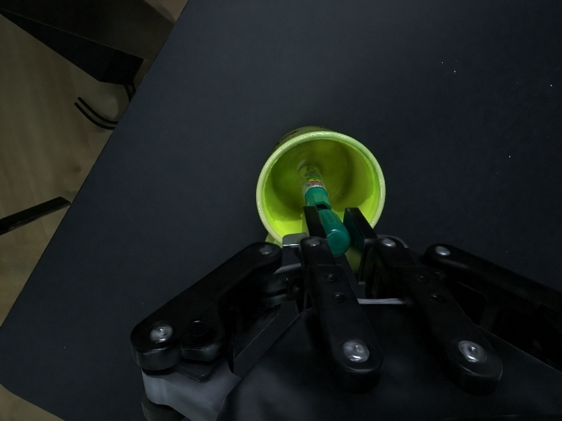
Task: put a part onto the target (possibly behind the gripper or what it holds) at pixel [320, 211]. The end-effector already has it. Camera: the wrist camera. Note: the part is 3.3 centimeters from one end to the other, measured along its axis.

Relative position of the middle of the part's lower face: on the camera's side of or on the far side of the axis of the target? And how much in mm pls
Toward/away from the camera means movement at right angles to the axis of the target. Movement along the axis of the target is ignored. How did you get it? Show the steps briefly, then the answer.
Leading end at (324, 224), target at (320, 211)
Gap along the axis ≈ 9.6 mm
Pushed straight on, it lands at (322, 218)
Its miss has a component of 7.3 px away from the camera
Scale that way ≈ 1.62 px/mm
Offset = 7.3 / 1.62 = 4.5 mm
Final answer: 4.5 mm to the far side

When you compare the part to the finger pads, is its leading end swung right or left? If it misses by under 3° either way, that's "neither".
neither

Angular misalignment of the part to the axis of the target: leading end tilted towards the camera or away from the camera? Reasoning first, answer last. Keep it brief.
Leading end at (324, 224)
30 mm back along its center line: (334, 241)
If it were straight, that would be at (331, 246)
The difference has a component of 3.4 px towards the camera
At about 1.96 px/mm, that's 3.4 / 1.96 = 1.7 mm
Its back end leans asin(1.7 / 30) = 3° that way, so its leading end points away from the camera
Final answer: away

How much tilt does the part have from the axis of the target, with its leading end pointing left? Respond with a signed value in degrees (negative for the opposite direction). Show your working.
Leading end at (324, 224)
30 mm back along its center line: (334, 241)
If it were straight, that would be at (331, 246)
The difference has a component of 4.4 px right
At about 2.15 px/mm, that's 4.4 / 2.15 = 2.0 mm
Its back end leans asin(2.0 / 30) = 4° that way, so its leading end points left
Final answer: 4

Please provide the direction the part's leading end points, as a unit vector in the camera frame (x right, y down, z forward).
[-0.03, -0.22, 0.97]

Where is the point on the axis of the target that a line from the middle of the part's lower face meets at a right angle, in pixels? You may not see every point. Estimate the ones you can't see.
(322, 217)
